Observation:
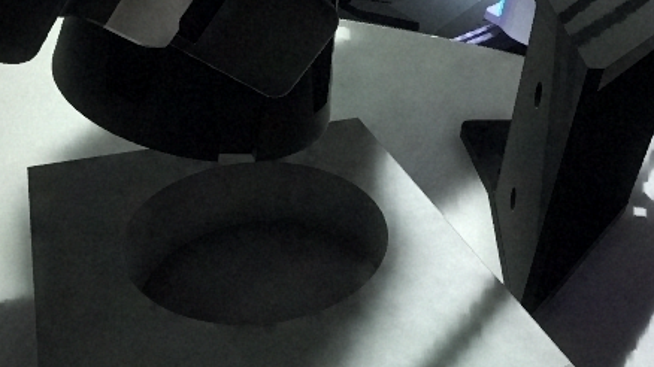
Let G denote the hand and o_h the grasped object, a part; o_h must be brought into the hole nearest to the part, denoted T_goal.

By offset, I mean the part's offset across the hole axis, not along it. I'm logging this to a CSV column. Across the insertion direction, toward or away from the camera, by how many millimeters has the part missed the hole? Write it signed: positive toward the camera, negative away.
-20
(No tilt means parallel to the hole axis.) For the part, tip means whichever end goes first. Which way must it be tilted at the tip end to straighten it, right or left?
right
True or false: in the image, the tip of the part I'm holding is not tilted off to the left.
False
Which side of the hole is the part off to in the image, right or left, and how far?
Left, 10 mm
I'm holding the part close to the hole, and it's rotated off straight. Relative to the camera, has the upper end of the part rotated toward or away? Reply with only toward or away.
toward
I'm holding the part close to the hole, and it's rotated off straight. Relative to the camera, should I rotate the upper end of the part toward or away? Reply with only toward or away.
away
